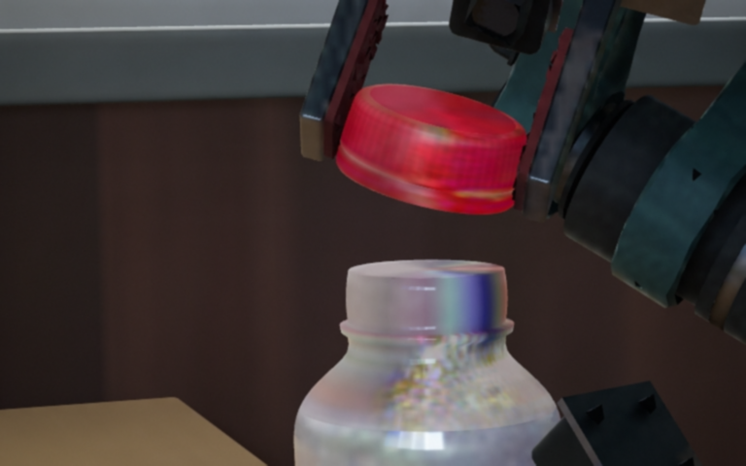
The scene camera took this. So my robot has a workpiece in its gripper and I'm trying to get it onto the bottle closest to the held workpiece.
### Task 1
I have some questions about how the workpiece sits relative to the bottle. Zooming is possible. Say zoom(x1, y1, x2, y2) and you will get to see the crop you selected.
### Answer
zoom(310, 50, 570, 310)
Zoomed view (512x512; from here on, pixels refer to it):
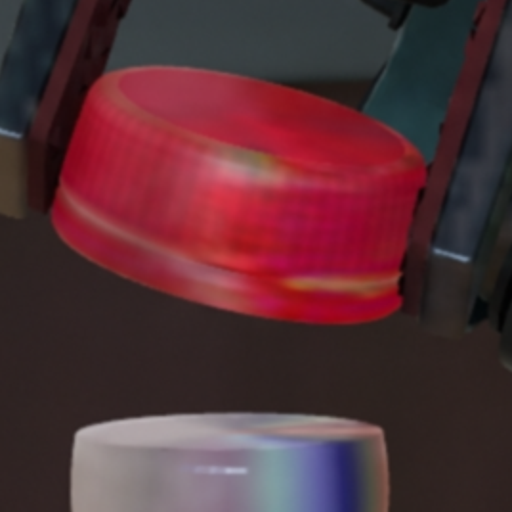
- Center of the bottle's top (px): (228, 432)
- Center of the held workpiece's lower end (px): (226, 259)
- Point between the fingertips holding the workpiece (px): (223, 229)
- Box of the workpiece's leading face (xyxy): [50, 198, 402, 324]
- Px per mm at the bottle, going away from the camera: 1.1
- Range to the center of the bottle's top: 48.4 cm
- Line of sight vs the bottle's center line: 83°
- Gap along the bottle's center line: 20.3 mm
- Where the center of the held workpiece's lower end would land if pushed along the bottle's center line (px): (228, 437)
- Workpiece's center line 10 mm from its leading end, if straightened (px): (225, 171)
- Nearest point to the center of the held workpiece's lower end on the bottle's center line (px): (227, 256)

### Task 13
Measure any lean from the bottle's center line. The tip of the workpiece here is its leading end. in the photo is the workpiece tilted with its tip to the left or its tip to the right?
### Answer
left

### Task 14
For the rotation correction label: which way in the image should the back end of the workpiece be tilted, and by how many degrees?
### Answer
Left, 14°

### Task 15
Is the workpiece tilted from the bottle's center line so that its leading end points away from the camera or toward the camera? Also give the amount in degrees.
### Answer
11° away

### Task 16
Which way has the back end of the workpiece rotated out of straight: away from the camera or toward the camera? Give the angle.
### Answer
Toward the camera, 11°

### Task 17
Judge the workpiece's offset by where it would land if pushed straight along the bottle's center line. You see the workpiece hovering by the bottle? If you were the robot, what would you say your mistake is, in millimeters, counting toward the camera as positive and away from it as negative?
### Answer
+5.0 mm

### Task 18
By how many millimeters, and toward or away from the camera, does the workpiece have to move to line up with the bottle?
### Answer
5.0 mm away from the camera.
